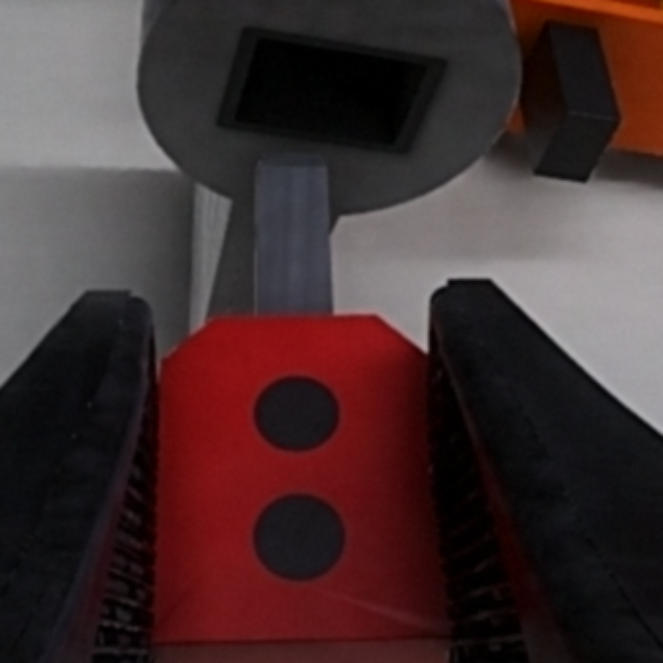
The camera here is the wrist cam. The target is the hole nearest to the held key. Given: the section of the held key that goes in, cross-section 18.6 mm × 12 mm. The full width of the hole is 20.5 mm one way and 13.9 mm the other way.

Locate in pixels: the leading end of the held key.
(291, 155)

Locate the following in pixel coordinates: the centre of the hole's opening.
(329, 93)

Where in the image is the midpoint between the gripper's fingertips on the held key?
(294, 375)

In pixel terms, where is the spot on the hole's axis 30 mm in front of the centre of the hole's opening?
(342, 296)

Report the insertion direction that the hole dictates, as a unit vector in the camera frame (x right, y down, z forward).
[-0.03, -0.71, 0.71]

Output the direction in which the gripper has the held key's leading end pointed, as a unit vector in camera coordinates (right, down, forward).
[-0.02, -0.73, 0.68]

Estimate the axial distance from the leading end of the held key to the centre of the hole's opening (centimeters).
0.87 cm

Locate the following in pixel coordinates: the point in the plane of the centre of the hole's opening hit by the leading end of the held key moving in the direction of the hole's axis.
(289, 102)

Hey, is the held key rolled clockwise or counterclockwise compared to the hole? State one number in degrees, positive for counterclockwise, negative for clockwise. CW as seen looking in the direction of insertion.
14.3

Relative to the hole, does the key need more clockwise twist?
Yes.

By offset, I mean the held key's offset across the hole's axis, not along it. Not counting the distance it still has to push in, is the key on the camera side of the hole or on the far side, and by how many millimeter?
On the far side, 1.1 mm.

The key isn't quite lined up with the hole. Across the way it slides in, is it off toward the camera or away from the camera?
away

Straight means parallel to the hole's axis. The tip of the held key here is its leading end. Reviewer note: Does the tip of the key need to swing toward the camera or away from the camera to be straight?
The tip needs to swing 1.9° away from the camera.
